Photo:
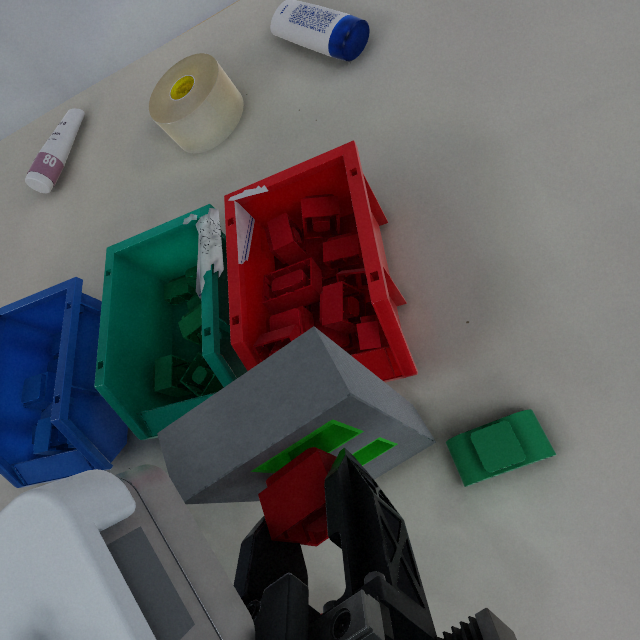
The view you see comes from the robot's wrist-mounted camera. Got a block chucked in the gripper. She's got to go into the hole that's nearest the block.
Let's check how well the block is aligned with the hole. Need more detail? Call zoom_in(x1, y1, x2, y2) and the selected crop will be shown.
zoom_in(170, 360, 430, 620)
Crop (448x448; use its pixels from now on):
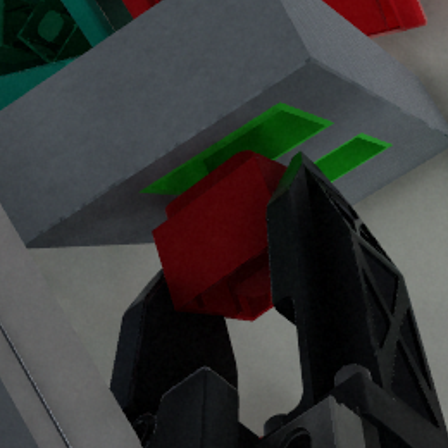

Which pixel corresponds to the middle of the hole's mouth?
(243, 155)

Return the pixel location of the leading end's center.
(232, 189)

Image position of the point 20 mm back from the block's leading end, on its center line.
(262, 266)

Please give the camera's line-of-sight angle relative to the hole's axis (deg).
75°

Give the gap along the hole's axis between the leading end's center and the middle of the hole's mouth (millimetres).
6.7 mm

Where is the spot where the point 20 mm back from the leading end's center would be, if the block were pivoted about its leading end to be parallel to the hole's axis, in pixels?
(267, 269)

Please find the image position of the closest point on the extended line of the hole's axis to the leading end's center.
(254, 179)

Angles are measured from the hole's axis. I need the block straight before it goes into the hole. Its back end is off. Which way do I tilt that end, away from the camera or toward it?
Away from the camera.

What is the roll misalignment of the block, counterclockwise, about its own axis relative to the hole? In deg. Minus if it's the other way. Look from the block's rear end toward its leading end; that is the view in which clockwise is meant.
4

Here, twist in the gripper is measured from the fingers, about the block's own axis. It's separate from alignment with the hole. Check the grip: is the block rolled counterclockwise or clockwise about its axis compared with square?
clockwise

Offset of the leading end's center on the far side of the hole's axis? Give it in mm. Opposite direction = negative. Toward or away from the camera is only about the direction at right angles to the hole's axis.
-1.2

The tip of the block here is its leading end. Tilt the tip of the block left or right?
Left

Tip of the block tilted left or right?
Right

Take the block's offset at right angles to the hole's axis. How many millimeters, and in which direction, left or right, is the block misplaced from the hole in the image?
6.1 mm, left

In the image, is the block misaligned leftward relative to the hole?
Yes
